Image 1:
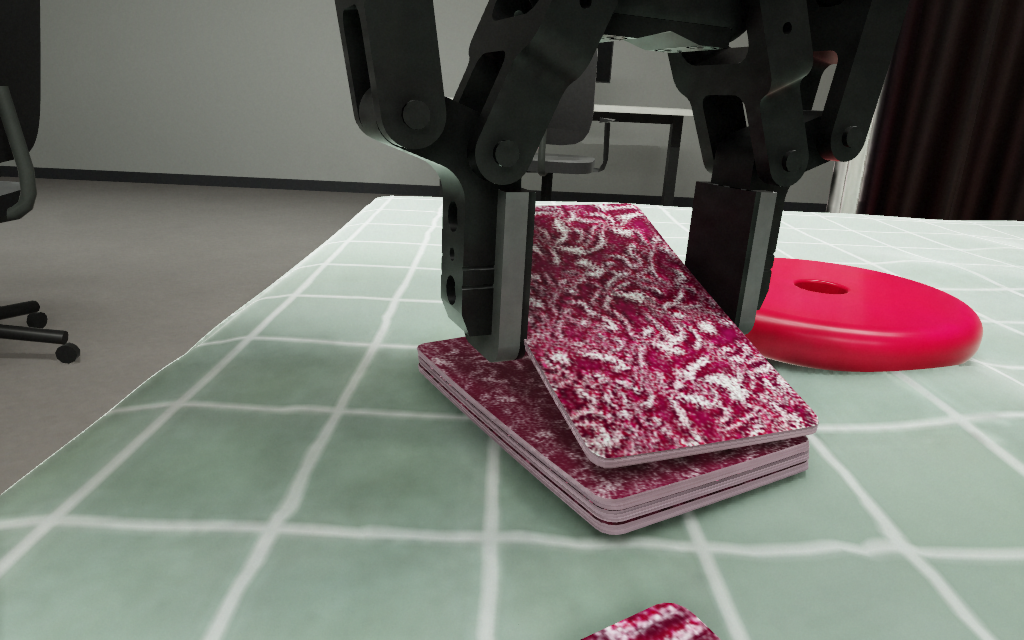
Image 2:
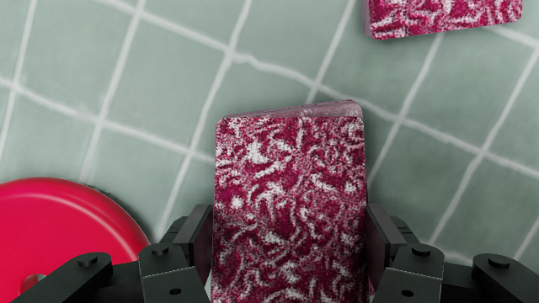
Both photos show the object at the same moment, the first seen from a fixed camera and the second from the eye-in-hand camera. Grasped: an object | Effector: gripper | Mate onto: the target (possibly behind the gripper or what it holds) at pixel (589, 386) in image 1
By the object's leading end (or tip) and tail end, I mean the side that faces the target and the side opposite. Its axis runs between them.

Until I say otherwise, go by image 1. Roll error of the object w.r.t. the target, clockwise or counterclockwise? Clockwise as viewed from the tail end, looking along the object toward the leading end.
Clockwise
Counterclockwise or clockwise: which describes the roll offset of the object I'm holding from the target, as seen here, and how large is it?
Clockwise, 7°.
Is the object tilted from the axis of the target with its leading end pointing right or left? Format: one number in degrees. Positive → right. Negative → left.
-13
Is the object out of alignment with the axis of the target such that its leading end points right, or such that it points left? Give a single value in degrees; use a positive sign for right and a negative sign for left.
-13
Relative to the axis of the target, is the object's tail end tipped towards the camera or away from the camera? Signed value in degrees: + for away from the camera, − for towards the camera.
-18
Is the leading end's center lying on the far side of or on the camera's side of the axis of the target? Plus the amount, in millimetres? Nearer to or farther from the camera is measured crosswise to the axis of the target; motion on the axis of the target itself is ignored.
Far side, 3.3 mm
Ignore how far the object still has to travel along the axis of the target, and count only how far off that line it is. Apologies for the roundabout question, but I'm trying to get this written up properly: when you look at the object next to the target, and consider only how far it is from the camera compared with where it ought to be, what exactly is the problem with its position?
It's too far from the camera
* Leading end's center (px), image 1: [617, 313]
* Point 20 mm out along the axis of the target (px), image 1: [596, 310]
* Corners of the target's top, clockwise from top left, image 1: [411, 345], [580, 319], [819, 440], [604, 512]
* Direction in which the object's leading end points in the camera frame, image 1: [-0.22, 0.76, 0.61]
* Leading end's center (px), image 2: [288, 229]
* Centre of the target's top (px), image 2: [301, 211]
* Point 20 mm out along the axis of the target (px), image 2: [304, 230]
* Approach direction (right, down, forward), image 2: [0.02, -0.21, 0.98]
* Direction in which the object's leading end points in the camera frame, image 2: [0.05, 0.18, 0.98]
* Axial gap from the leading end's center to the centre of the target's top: 18.6 mm
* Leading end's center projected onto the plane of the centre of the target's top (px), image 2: [287, 211]
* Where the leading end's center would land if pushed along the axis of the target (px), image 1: [610, 383]
